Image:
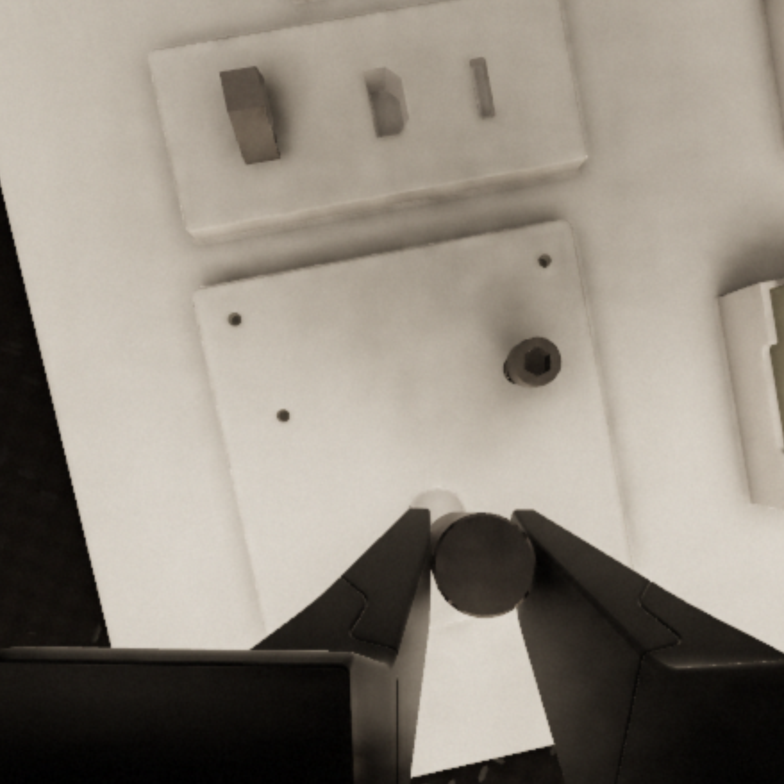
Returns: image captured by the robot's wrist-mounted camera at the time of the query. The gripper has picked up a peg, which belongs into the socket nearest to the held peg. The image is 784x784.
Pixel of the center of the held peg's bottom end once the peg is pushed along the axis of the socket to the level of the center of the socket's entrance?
x=442, y=523
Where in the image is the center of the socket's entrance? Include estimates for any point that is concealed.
x=437, y=516
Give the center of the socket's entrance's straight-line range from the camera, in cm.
16.7 cm
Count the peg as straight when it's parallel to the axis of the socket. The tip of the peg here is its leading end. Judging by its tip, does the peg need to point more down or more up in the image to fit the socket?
up
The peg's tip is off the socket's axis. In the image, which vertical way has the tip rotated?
Down
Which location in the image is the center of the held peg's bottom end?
x=458, y=545
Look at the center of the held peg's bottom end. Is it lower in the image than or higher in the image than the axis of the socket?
lower
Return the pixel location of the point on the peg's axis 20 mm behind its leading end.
x=466, y=551
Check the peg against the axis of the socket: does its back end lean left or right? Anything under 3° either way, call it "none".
left
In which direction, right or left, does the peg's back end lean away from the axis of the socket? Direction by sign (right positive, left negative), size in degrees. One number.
-4
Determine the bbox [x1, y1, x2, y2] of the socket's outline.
[407, 486, 466, 545]
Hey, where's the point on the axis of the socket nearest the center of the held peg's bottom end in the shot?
x=451, y=537
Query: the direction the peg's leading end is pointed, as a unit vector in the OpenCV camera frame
[0.01, 0.10, 0.99]
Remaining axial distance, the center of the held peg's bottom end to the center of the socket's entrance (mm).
Can't tell exactly when looking along the axis: roughly 18 to 36 mm. A look from the side would settle it.
